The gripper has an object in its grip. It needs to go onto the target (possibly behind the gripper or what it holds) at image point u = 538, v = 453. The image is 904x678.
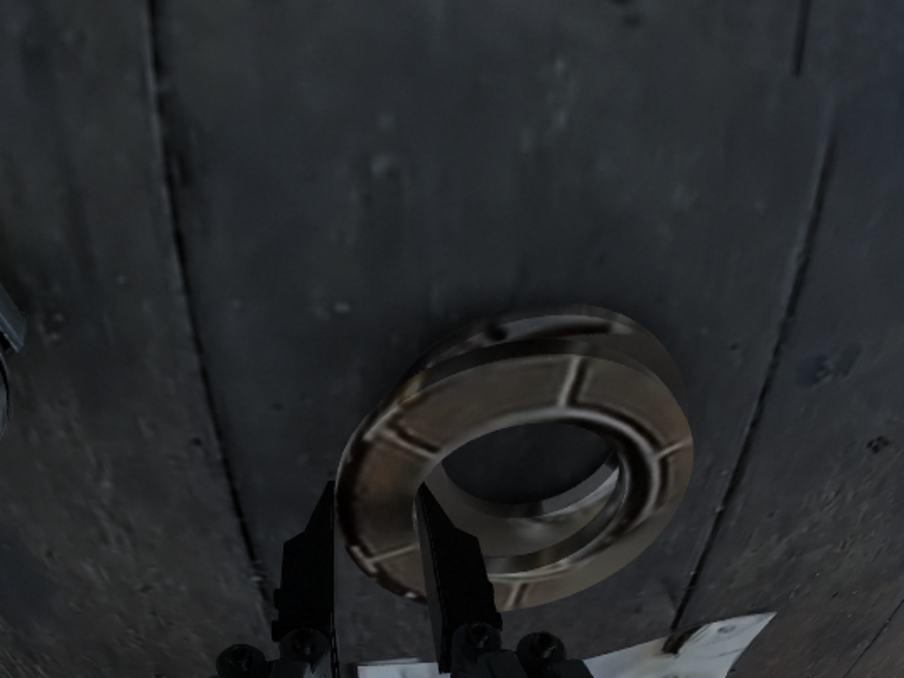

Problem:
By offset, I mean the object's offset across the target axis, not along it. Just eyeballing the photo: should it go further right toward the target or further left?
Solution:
It should go further right.

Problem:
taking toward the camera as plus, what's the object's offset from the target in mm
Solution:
+8.4 mm

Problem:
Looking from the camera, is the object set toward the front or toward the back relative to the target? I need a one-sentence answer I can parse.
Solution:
It is set toward the front.
